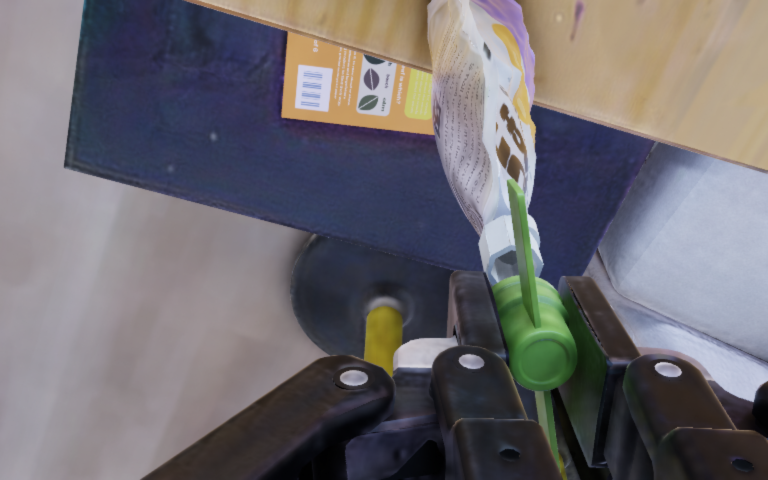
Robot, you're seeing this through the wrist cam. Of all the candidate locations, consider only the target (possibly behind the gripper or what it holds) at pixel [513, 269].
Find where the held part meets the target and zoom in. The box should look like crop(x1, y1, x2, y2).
crop(390, 180, 630, 420)
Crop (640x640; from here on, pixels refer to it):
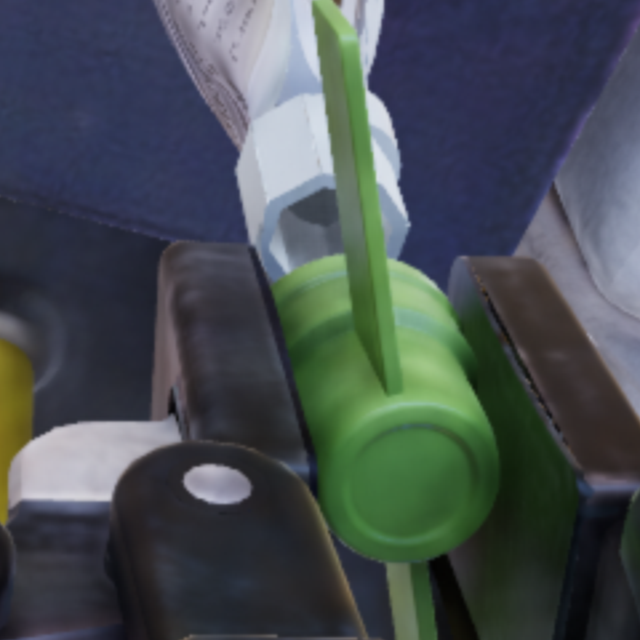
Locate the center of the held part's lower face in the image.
(344, 359)
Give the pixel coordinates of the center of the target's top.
(330, 238)
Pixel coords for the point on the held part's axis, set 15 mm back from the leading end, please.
(395, 452)
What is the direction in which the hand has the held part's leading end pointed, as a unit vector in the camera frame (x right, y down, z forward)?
[-0.09, -0.35, 0.93]
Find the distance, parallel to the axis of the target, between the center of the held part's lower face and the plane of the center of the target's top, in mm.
9.5 mm
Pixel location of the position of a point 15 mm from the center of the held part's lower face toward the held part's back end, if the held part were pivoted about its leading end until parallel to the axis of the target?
(374, 488)
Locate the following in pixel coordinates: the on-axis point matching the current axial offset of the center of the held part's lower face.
(347, 310)
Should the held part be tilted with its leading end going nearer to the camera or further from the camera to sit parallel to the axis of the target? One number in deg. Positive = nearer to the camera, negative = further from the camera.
10
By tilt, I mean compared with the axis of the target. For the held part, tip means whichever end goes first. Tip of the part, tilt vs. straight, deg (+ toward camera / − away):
-10°
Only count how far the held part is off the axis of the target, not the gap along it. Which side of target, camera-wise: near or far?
Far.
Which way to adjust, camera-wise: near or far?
Near.
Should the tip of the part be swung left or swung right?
It should be swung right.
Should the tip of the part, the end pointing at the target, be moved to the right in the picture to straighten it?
Yes
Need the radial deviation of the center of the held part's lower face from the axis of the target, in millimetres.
4.7
